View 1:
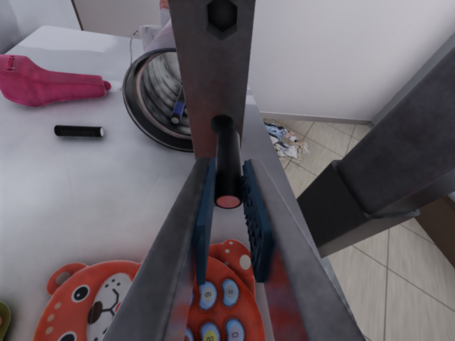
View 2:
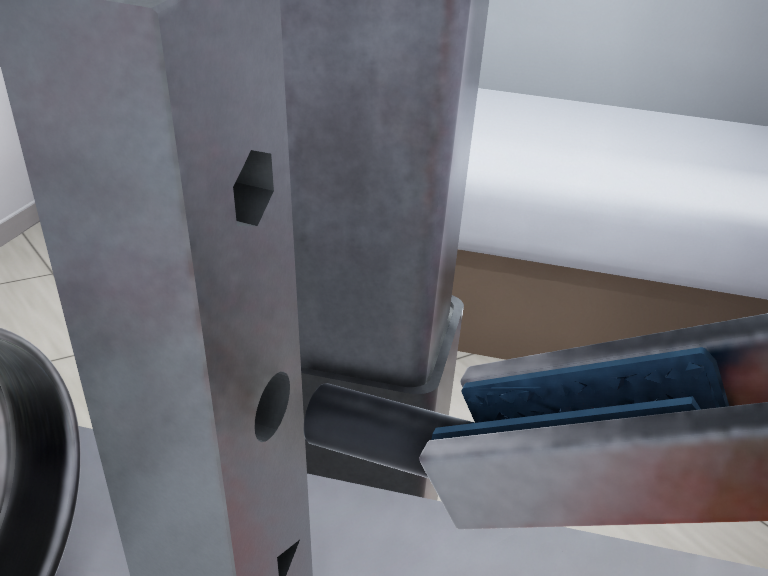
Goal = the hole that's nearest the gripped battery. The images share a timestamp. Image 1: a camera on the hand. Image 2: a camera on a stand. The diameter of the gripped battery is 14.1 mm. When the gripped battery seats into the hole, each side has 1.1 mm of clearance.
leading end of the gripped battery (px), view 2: (311, 411)
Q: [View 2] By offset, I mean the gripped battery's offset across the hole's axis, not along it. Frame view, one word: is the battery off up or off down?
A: up
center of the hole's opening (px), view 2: (272, 406)
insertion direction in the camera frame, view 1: [0.02, -0.78, 0.63]
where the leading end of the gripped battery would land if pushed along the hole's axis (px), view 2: (282, 402)
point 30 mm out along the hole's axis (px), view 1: (220, 157)
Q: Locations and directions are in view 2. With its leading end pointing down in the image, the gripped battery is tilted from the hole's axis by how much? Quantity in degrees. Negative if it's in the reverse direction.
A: 1.7
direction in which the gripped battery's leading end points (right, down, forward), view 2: [-0.93, -0.21, 0.31]
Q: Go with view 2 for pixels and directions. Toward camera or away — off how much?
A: 4.6 mm away from the camera.
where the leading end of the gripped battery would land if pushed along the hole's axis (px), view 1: (228, 127)
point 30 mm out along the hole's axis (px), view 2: (395, 445)
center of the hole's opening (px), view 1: (222, 124)
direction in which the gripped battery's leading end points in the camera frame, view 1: [0.00, -0.76, 0.65]
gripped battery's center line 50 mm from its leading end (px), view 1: (228, 201)
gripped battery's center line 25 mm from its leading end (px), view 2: (413, 439)
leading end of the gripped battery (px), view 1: (228, 135)
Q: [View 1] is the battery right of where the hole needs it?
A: yes
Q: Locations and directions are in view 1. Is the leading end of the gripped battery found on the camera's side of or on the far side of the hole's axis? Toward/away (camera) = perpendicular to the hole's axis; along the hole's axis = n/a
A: far side
